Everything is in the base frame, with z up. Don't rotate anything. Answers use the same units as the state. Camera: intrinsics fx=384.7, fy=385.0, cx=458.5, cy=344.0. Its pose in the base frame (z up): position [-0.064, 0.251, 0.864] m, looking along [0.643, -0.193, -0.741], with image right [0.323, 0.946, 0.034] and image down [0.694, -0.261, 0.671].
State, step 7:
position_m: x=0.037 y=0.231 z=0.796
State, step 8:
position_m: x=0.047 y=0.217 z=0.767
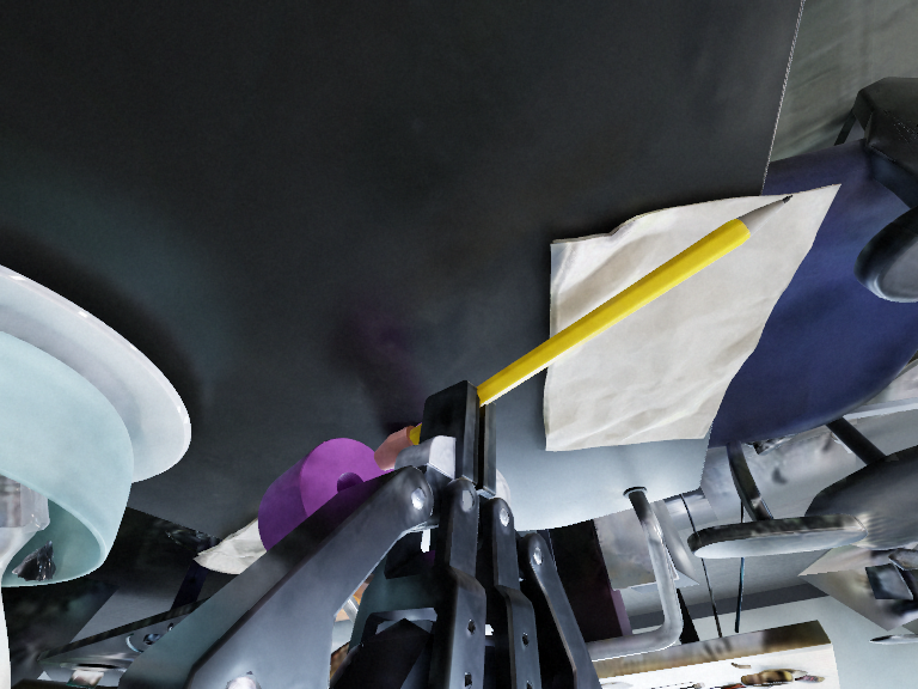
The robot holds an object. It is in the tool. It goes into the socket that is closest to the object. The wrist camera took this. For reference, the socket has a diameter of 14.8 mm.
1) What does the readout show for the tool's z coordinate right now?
0.767
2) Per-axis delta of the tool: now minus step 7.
x=0.010 y=-0.014 z=-0.029
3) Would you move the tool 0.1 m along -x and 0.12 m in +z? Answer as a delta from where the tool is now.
x=-0.100 y=0.000 z=0.120
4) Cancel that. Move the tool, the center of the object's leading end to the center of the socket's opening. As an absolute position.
x=0.060 y=0.197 z=0.769
